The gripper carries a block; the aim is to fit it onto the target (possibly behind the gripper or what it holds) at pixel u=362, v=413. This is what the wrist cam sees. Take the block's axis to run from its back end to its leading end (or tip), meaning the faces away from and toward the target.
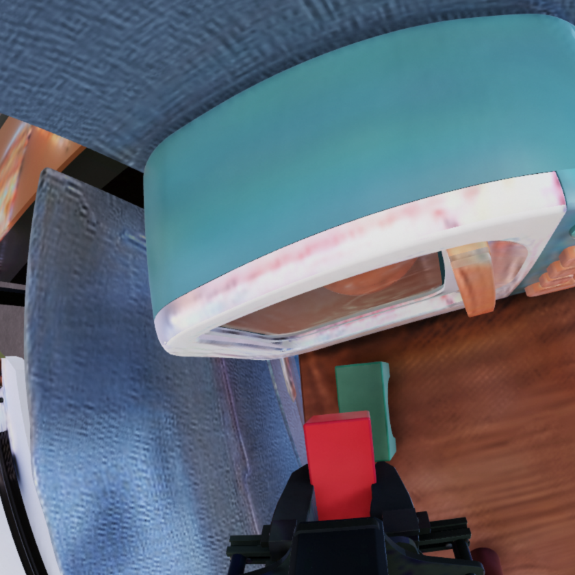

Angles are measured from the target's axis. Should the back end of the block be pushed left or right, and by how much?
Left, 12°
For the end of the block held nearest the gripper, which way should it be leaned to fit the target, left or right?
left
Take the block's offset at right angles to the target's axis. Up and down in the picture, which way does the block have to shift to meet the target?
Up
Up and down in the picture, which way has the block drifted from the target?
Down
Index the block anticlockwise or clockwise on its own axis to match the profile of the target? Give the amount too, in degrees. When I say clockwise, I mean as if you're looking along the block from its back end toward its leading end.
0 degrees
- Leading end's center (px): (346, 469)
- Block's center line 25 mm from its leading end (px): (344, 483)
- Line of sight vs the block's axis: 15 degrees
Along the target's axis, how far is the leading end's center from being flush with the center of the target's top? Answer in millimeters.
Hard to tell from nearly end-on: roughly 30 to 55 mm. A look from the side would help.
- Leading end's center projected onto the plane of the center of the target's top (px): (362, 454)
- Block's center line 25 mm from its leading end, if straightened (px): (332, 482)
